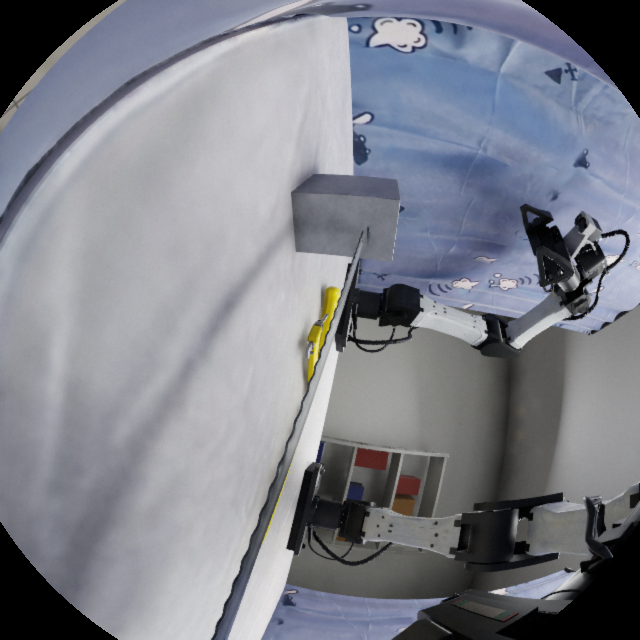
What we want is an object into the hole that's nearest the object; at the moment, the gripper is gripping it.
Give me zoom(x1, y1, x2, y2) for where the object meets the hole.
zoom(330, 190, 430, 290)
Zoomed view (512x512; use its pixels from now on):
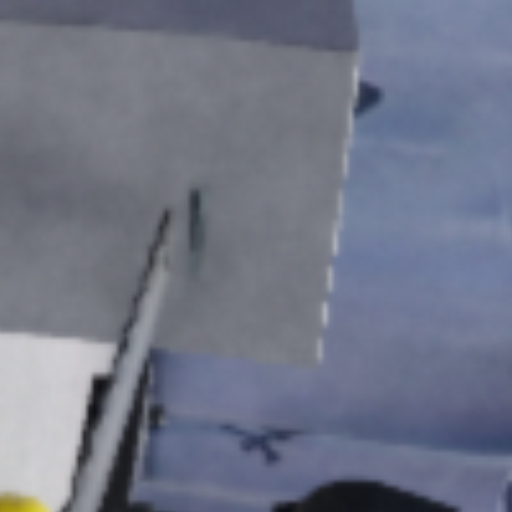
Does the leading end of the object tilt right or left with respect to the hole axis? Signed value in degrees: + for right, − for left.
2.4
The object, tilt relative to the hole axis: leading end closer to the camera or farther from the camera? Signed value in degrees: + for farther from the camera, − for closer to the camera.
0.6
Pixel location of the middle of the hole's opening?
(195, 233)
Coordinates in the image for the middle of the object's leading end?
(172, 233)
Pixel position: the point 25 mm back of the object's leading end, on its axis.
(143, 324)
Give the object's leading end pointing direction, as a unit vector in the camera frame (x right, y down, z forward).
[0.27, -0.66, 0.70]
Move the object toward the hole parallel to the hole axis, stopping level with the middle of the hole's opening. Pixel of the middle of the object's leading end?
(173, 226)
